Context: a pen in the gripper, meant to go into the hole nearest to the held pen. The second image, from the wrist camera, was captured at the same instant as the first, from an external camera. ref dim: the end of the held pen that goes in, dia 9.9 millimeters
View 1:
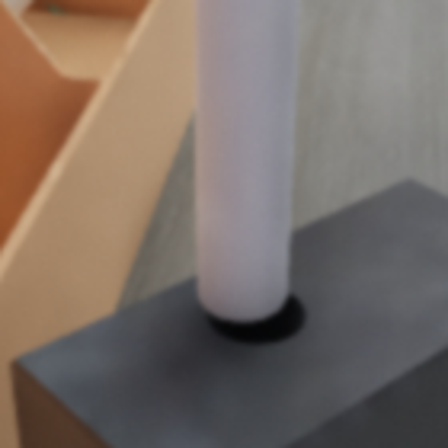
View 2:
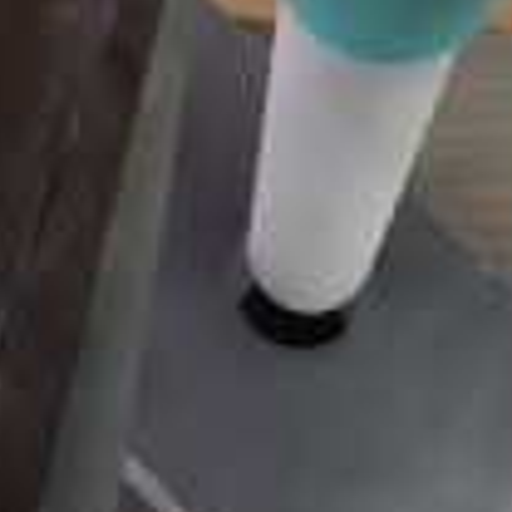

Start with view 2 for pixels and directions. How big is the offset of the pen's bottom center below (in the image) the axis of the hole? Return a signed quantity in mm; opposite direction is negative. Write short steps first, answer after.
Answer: Bottom at (310, 247), hole at (302, 272)
Gap along the axis ≈ 1.3 mm
Pushed straight in, it lands at (309, 250)
Its miss has a component of 21.5 px up in the image
Scale that way ≈ 13.35 px/mm
Offset = 21.5 / 13.35 = 1.6 mm
Answer: -1.6

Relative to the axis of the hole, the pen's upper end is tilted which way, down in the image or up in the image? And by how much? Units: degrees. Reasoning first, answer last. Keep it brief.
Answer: Bottom at (310, 247)
50 mm back along its center line: (350, 96)
If it were straight, that would be at (346, 105)
The difference has a component of 9.0 px up in the image
At about 17.0 px/mm, that's 9.0 / 17.0 = 0.5 mm
Its upper end leans asin(0.5 / 50) = 1° that way, so its bottom points down in the image
Answer: 1° up

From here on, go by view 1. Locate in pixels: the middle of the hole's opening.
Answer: (256, 313)

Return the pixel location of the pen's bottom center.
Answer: (242, 300)

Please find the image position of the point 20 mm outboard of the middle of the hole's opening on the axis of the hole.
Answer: (261, 155)

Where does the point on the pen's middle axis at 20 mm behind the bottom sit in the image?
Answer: (245, 139)

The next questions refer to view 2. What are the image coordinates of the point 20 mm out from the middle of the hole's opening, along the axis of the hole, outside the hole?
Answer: (314, 226)

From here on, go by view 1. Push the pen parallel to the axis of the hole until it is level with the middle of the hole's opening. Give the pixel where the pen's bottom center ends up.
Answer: (242, 309)

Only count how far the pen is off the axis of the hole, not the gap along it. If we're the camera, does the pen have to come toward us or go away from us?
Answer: toward us

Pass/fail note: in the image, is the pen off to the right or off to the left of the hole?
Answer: Off to the left

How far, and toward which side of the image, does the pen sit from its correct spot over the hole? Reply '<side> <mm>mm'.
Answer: left 1.6mm
